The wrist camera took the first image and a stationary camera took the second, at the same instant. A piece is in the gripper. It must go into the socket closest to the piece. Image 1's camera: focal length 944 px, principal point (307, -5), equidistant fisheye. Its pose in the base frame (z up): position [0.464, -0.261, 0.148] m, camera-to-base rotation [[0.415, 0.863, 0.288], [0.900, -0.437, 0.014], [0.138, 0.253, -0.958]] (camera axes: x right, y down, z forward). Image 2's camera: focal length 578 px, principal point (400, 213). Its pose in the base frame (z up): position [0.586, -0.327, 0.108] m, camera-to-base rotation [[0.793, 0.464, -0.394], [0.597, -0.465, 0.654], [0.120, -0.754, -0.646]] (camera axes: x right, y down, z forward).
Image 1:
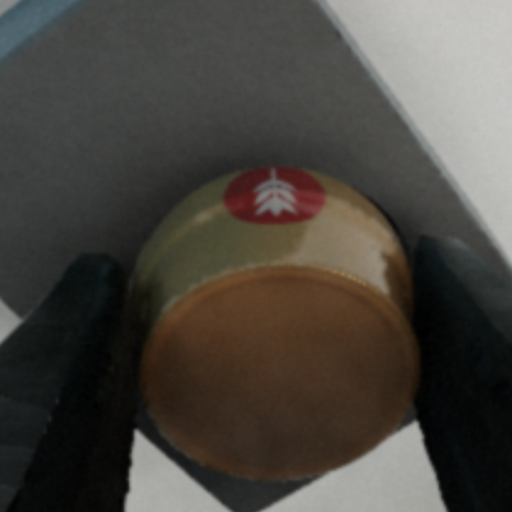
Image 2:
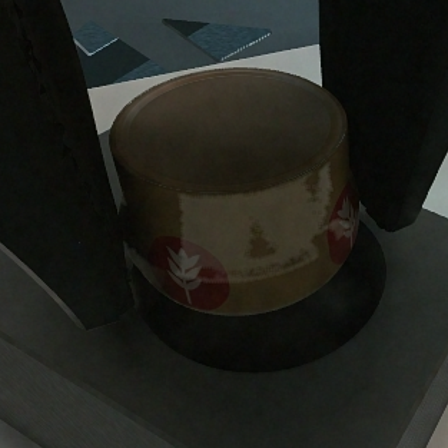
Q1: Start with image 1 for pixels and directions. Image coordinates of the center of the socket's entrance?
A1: (275, 303)
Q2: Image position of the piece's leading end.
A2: (271, 285)
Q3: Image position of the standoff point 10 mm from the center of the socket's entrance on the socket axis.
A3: (283, 344)
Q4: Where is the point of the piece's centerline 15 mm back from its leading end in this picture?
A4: (277, 350)
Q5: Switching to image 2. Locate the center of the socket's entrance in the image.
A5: (264, 265)
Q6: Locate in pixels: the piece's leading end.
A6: (248, 231)
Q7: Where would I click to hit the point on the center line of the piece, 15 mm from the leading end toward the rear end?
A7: (238, 157)
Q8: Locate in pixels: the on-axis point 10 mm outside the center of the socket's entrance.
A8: (262, 219)
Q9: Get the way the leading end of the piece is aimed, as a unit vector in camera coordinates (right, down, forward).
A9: [-0.07, 0.75, 0.66]
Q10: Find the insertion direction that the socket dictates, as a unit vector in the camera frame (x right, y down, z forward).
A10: [-0.12, 0.75, 0.65]
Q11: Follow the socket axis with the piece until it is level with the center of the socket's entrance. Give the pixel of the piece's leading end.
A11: (249, 245)
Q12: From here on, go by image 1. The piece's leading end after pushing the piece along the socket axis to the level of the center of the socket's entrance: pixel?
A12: (268, 272)
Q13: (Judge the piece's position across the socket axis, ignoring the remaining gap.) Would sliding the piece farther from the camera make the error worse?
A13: No
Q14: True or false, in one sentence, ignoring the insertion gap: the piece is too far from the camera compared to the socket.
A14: False, it is not too far from the camera.
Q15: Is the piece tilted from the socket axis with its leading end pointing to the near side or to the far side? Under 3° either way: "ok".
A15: ok
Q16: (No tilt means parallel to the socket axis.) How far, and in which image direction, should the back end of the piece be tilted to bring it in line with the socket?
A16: 3.0° to the right
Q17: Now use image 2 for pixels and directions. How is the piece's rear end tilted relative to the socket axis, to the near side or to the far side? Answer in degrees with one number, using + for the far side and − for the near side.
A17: -0.4
